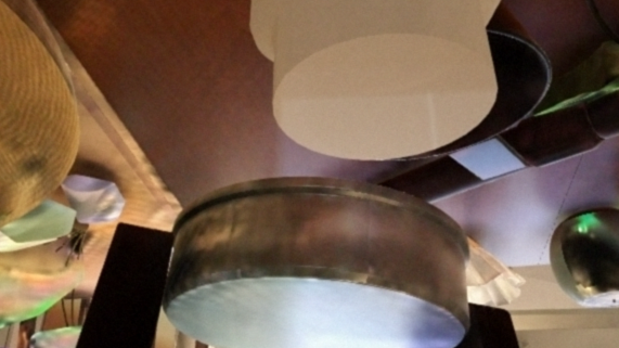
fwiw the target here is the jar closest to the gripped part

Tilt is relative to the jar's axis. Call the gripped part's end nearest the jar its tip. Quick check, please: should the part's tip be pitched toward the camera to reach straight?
Yes
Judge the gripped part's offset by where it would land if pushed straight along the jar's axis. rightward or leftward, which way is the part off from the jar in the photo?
leftward
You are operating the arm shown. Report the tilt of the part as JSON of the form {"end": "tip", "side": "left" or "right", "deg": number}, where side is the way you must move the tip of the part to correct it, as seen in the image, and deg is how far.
{"end": "tip", "side": "left", "deg": 4}
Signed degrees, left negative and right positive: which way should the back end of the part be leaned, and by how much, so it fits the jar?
+4°
